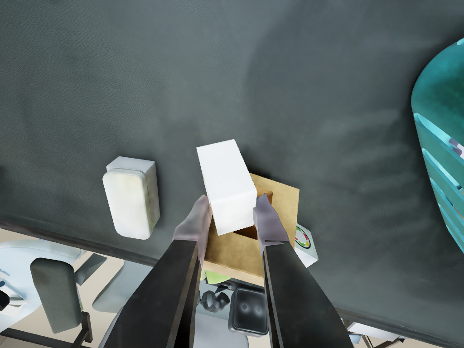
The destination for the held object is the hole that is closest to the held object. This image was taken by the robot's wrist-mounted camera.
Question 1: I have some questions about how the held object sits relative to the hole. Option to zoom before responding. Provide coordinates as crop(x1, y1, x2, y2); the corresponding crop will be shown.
crop(130, 110, 310, 290)
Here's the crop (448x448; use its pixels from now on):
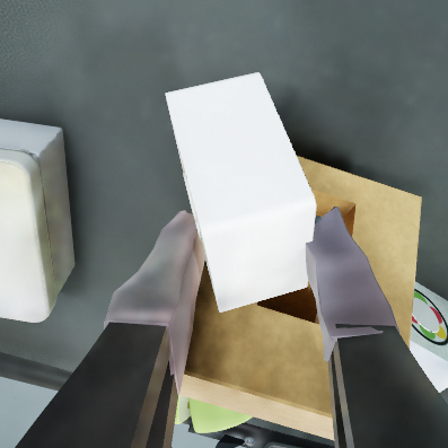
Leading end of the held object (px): (242, 235)
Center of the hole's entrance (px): (310, 250)
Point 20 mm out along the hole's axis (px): (335, 224)
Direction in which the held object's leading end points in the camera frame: [0.03, 0.61, 0.79]
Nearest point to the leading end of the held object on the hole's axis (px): (321, 239)
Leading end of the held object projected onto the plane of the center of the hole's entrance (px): (235, 247)
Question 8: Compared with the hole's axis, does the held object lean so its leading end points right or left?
Right
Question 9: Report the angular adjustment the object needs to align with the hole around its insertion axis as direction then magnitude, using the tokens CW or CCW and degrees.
CW 29
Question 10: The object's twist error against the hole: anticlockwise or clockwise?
The twist error is anticlockwise.
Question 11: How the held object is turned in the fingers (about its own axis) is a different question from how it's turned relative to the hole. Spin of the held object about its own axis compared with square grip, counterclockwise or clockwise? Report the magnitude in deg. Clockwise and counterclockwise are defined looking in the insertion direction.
Counterclockwise, 18°
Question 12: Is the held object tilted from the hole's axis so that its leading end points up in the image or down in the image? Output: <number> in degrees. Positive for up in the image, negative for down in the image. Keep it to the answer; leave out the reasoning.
-9
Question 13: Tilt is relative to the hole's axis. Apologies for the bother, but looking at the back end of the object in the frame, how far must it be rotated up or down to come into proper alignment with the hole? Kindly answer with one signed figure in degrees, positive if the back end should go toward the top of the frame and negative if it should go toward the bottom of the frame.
-9°
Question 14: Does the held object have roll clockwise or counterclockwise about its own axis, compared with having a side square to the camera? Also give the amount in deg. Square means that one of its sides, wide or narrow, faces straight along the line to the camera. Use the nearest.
Counterclockwise, 11°
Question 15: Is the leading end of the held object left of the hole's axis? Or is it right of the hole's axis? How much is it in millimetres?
Left, 21.0 mm
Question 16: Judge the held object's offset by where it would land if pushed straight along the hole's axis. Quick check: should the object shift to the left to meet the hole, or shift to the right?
It should shift to the right.
